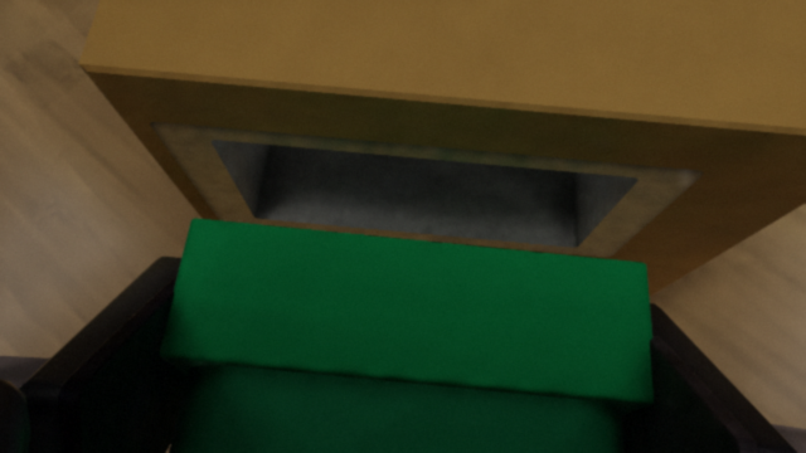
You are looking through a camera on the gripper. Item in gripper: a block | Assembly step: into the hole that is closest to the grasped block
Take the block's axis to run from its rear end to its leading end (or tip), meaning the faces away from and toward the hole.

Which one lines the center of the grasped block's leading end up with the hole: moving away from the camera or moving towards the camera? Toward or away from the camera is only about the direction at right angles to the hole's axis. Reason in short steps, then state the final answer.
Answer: Leading end at (412, 277), hole at (419, 201)
Gap along the axis ≈ 14.5 mm
Pushed straight in, it lands at (420, 195)
Its miss has a component of 6.2 px towards the camera
Scale that way ≈ 2.34 px/mm
Offset = 6.2 / 2.34 = 2.6 mm
=> away
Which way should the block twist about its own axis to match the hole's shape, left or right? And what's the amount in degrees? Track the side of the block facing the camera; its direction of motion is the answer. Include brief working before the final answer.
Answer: Across its leading end, its midline runs from (216, 258) to (608, 296)
Matched to the hole, that would run from (217, 260) to (609, 295)
So it's rolled about 1° right
=> 1 deg left
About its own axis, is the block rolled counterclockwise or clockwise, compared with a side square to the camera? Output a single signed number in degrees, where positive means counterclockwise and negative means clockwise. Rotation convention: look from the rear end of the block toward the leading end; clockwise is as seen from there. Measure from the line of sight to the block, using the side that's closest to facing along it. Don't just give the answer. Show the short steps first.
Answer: Across its leading end, its midline runs from (216, 258) to (608, 296)
Square to the camera, that would run from (218, 261) to (610, 294)
So it's rolled about 2° clockwise
=> -2
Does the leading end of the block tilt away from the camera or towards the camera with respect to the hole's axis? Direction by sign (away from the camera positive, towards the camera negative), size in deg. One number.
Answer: 4
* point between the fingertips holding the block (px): (406, 329)
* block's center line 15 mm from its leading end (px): (405, 371)
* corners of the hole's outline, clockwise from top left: (209, 139), (640, 178), (577, 247), (254, 218)
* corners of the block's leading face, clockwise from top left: (189, 216), (649, 262), (577, 322), (235, 289)
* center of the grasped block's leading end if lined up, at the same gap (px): (411, 282)
